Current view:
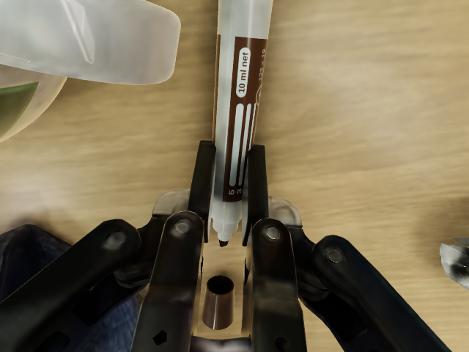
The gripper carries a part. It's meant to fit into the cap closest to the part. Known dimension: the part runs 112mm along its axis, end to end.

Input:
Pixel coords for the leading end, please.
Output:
(224, 246)
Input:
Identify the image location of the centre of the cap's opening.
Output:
(220, 284)
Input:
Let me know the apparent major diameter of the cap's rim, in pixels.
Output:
25 px
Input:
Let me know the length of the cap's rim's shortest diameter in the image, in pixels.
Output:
18 px
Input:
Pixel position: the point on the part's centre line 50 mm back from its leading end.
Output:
(232, 158)
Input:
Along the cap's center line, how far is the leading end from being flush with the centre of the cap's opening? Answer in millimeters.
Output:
26 mm
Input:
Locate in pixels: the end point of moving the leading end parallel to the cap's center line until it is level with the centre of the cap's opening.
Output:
(220, 285)
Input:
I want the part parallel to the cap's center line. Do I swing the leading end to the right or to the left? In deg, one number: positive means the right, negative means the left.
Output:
0
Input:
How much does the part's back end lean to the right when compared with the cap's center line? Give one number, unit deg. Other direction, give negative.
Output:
0
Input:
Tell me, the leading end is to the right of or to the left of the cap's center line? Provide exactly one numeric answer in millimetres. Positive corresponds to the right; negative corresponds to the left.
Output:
0
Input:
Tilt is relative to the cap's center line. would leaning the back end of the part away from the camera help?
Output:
yes
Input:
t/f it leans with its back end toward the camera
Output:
true
